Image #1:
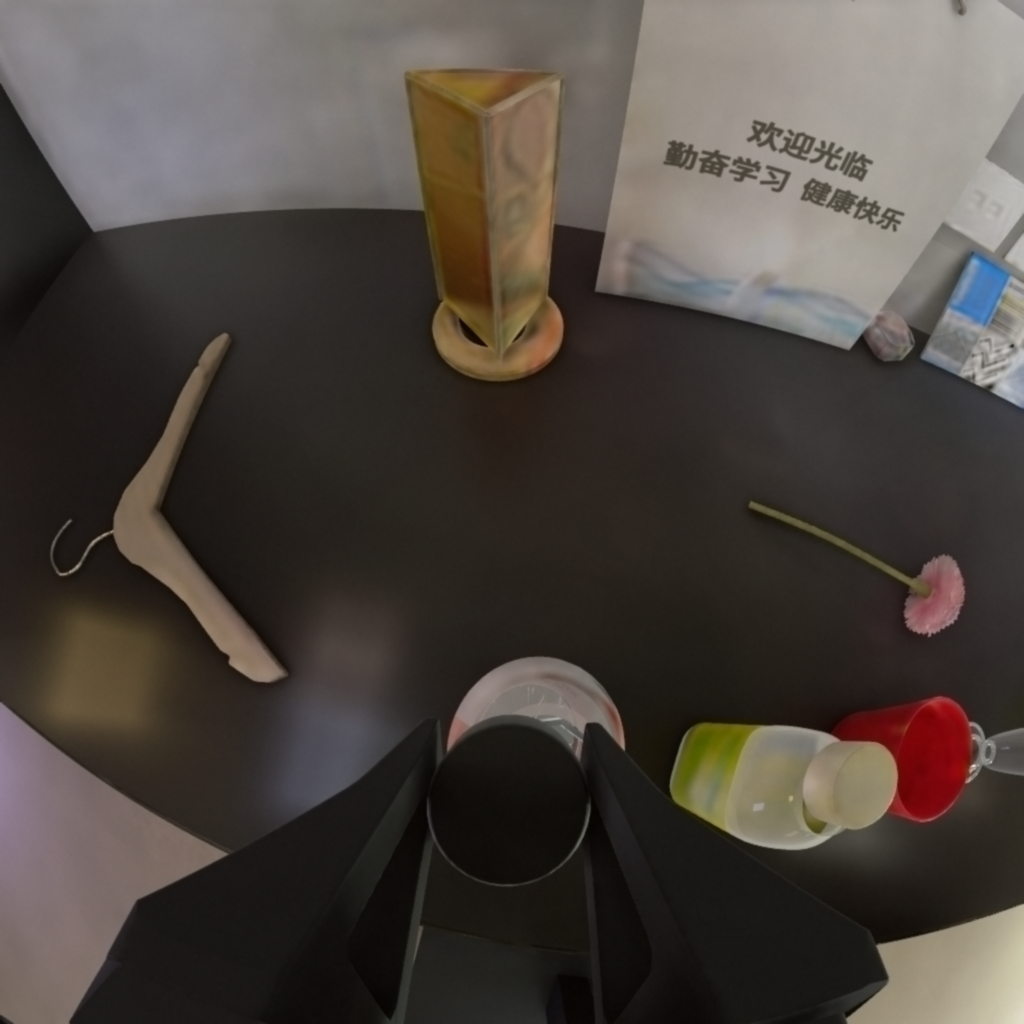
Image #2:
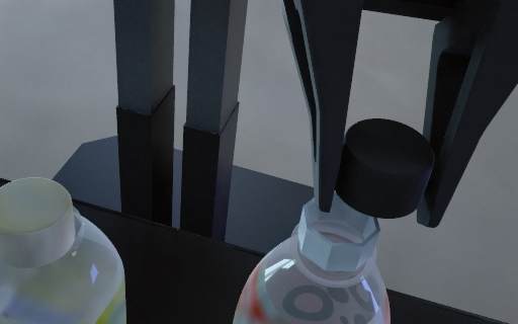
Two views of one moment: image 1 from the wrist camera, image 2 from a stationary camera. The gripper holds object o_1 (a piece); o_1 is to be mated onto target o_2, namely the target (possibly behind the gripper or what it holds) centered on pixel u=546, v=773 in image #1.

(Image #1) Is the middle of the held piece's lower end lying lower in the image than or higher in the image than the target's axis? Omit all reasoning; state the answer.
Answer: Lower

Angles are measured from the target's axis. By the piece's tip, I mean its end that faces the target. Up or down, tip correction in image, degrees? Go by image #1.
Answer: Down 4°

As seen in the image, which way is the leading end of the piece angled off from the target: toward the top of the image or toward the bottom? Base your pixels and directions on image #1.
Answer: top
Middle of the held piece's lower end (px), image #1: [509, 790]
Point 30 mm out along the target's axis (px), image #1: [557, 795]
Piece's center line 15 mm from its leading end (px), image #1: [508, 809]
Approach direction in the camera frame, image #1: [0.00, 0.36, 0.93]
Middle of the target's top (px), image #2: [342, 217]
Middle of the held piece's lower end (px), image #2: [376, 185]
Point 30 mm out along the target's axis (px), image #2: [360, 151]
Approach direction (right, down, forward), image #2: [-0.11, 0.75, 0.65]
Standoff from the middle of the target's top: 15.6 mm
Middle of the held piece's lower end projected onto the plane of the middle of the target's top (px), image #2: [366, 217]
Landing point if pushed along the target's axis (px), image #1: [509, 779]
